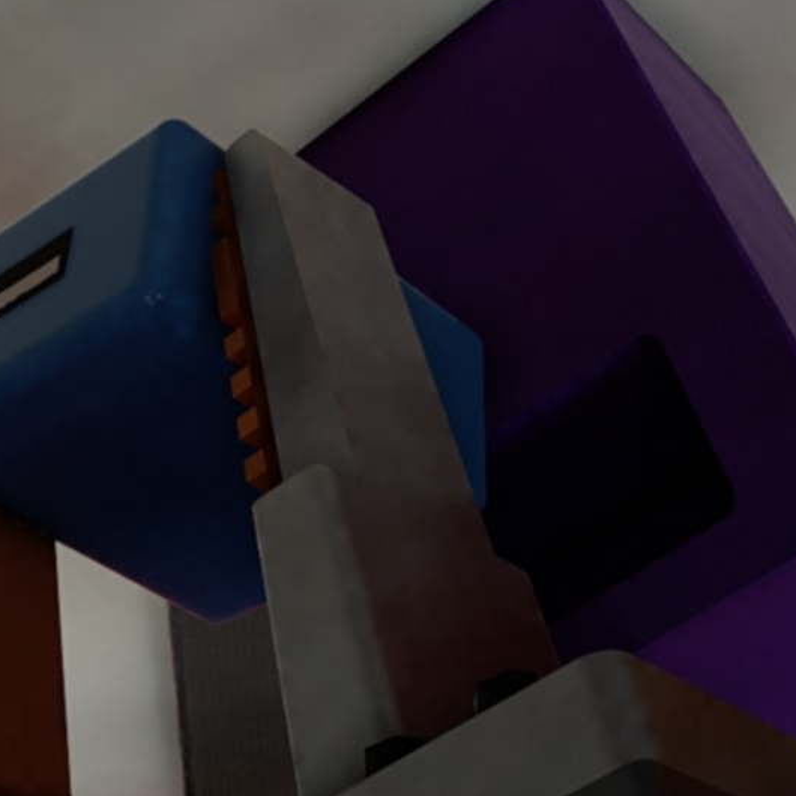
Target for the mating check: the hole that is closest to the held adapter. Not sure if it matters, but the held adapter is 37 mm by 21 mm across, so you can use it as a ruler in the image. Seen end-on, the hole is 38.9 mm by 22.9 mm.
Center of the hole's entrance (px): [536, 514]
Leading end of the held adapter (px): [356, 491]
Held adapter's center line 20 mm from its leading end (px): [215, 403]
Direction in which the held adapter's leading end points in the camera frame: [0.71, 0.51, 0.49]
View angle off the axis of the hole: 39°
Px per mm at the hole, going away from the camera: 7.9
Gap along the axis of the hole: 12.4 mm
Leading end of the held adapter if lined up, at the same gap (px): [466, 470]
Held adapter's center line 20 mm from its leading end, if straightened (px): [228, 417]
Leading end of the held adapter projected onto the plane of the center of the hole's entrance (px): [427, 532]

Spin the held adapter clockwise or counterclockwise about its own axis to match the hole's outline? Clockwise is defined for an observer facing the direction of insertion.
Counterclockwise

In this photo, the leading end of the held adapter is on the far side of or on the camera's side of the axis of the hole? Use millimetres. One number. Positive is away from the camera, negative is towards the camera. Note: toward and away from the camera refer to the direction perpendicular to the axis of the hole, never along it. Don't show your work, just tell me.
11.2

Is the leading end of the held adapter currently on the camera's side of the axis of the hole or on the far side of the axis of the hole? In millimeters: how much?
11.2 mm to the far side

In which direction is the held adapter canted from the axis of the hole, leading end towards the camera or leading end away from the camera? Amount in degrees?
8° towards

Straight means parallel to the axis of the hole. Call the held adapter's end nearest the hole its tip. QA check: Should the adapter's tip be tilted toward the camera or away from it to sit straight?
The tip should be tilted 8° away from the camera.

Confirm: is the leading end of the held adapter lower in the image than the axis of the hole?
Yes

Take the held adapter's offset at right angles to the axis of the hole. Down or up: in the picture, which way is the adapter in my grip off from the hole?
down

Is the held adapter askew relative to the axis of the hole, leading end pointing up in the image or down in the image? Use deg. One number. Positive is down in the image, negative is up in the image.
1

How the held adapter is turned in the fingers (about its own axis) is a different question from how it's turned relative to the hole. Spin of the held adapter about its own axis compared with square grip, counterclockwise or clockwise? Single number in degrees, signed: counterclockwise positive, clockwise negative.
-11
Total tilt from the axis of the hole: 8°
